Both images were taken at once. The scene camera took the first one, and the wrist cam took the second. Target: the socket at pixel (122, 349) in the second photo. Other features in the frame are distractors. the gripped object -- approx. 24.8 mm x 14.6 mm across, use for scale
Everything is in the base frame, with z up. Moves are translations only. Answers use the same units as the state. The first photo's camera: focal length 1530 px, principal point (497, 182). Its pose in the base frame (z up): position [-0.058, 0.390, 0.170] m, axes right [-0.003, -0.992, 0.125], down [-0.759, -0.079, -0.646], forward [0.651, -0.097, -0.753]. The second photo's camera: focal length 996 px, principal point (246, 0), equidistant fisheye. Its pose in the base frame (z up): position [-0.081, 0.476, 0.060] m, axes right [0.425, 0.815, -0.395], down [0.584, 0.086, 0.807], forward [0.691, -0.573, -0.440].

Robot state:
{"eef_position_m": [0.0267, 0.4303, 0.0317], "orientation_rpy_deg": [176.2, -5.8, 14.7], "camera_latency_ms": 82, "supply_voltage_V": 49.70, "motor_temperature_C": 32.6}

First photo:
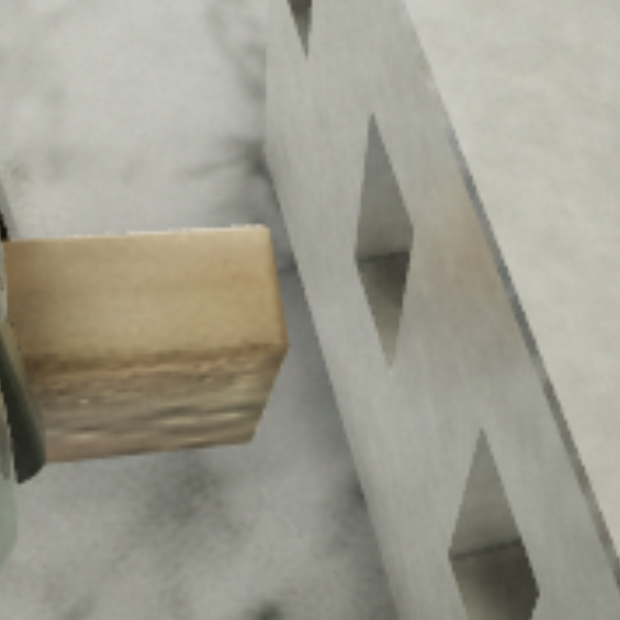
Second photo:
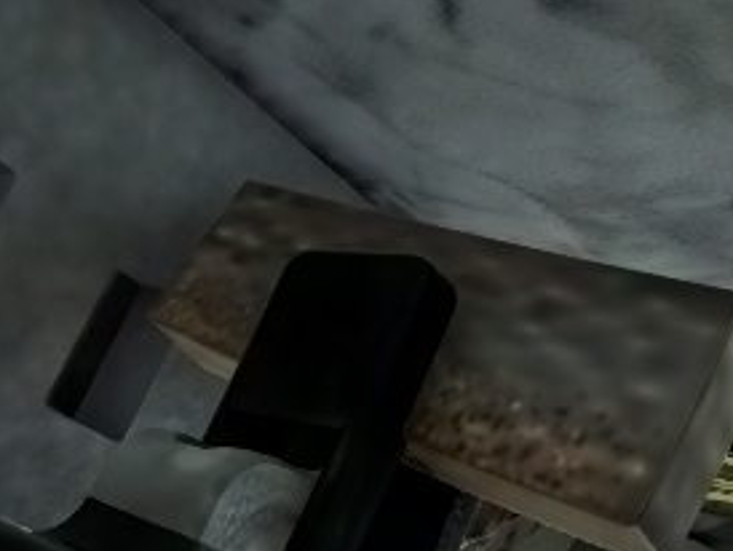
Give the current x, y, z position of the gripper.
[0.0267, 0.4303, 0.0317]
